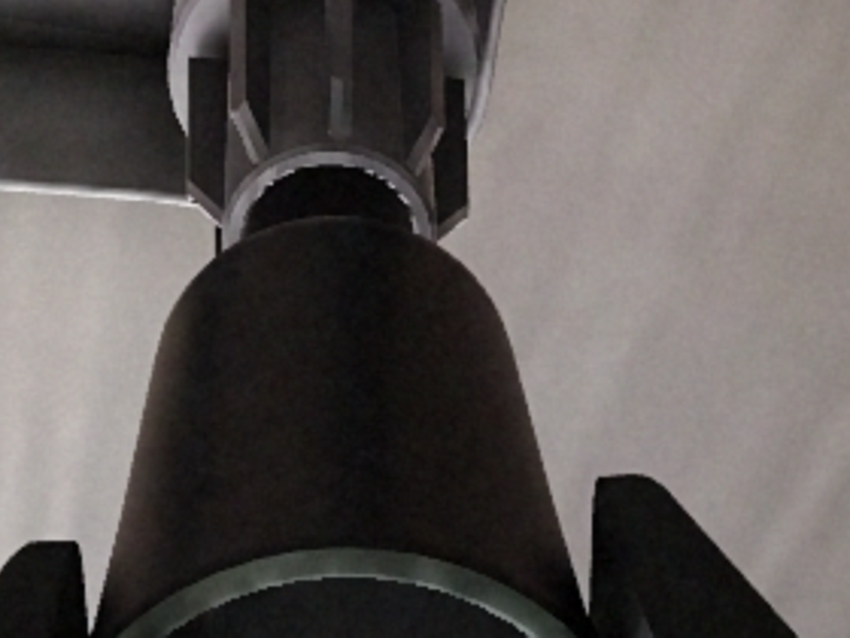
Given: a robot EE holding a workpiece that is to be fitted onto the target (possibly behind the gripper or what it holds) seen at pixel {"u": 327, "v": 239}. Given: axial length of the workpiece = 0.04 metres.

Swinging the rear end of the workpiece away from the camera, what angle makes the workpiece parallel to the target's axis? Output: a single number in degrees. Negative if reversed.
8
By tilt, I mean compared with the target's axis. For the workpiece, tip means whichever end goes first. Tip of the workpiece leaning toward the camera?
No
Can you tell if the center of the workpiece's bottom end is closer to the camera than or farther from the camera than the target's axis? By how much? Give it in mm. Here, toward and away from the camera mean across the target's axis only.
Farther, 4.3 mm
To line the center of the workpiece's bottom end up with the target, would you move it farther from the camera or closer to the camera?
Closer
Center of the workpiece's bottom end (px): x=334, y=371
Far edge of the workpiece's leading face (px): x=338, y=531
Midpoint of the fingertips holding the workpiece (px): x=338, y=601
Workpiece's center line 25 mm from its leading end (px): x=340, y=617
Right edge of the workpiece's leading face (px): x=512, y=366
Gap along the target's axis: 8.2 mm
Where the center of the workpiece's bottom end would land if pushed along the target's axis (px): x=332, y=295
